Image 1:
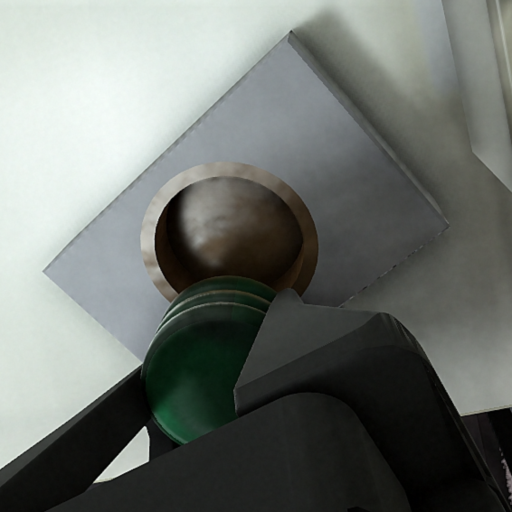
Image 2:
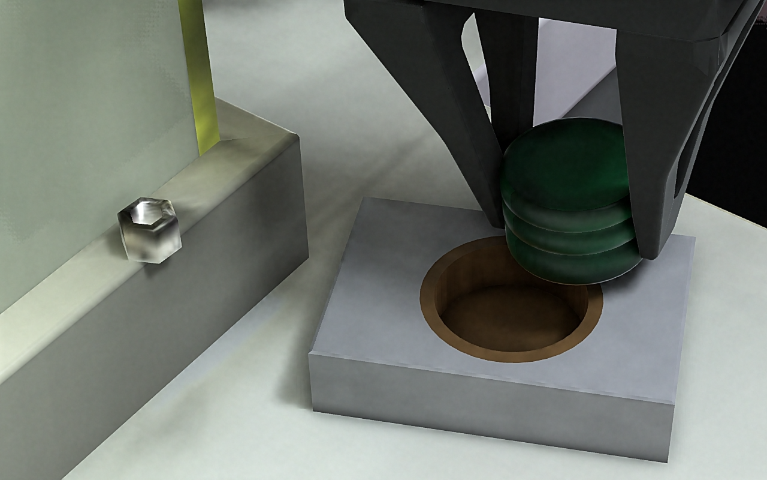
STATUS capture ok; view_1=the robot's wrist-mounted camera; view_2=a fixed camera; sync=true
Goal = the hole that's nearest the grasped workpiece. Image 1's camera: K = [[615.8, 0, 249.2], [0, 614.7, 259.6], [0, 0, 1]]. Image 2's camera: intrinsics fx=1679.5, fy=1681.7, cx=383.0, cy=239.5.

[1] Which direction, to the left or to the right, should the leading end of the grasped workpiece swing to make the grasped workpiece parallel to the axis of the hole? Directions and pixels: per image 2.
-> Left
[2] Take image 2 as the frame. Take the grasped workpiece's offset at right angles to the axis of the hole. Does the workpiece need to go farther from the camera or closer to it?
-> Closer to the camera, by 15 mm.
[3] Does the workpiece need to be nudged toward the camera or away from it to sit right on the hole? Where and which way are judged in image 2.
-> Toward it
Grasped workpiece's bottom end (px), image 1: [230, 340]
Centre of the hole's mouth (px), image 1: [228, 248]
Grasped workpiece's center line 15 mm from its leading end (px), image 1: [225, 372]
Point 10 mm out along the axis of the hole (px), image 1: [223, 266]
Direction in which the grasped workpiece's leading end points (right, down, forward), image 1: [0.05, -0.34, 0.94]
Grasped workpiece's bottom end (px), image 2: [579, 235]
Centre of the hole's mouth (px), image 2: [511, 296]
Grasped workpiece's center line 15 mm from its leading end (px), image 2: [577, 187]
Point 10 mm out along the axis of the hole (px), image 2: [512, 265]
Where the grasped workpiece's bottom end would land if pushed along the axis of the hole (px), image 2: [578, 257]
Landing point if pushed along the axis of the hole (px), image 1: [234, 326]
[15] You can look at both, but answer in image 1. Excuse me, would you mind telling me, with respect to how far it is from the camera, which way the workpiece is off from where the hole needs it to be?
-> Too far from the camera
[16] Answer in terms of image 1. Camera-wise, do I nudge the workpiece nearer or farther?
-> nearer
